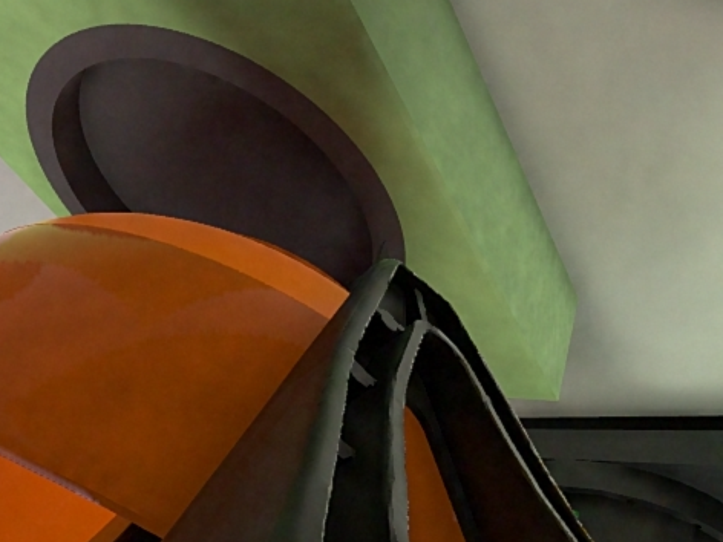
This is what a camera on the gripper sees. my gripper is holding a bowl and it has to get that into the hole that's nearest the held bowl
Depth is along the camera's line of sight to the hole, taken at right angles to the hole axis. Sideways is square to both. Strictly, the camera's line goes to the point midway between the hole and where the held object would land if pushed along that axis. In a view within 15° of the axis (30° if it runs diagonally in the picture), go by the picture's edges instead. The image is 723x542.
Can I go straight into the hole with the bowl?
Not yet. Shift the bowl 22.8 mm to the left and 11.8 mm further from the camera. Then push it straight in.
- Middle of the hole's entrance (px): (204, 212)
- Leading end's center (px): (261, 320)
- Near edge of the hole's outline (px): (258, 97)
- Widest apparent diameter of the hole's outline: 363 px
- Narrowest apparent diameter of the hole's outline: 205 px
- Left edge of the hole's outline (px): (51, 119)
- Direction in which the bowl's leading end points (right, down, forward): [0.40, -0.72, 0.56]
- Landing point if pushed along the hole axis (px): (305, 239)
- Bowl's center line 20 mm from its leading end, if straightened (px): (216, 404)
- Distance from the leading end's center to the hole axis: 25.7 mm
